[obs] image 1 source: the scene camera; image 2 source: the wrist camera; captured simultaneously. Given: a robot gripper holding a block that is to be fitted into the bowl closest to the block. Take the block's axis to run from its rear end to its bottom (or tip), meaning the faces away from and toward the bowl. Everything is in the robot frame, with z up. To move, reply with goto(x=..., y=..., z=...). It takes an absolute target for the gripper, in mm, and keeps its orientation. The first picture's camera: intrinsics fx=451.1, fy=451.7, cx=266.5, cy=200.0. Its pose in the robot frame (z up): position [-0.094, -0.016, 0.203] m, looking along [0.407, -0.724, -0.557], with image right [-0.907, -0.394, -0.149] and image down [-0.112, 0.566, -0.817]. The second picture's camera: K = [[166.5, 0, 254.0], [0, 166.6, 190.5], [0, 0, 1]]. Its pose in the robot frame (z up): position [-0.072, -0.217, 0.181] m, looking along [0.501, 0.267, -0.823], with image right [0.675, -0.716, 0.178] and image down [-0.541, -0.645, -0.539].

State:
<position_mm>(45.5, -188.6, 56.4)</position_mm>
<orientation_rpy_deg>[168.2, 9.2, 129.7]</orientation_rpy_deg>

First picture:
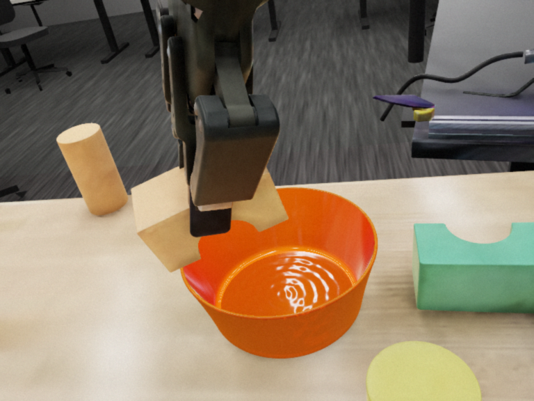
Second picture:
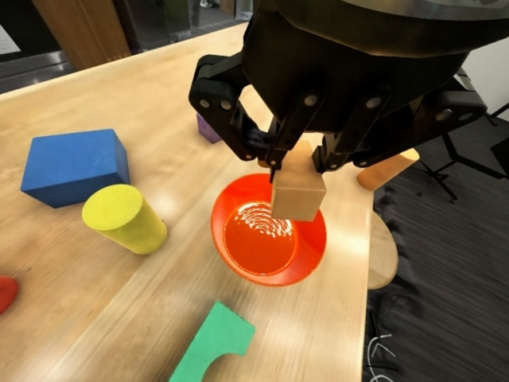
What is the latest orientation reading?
[168.2, 9.2, 129.7]
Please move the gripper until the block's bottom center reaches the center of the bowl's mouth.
goto(x=14.5, y=-195.6, z=42.9)
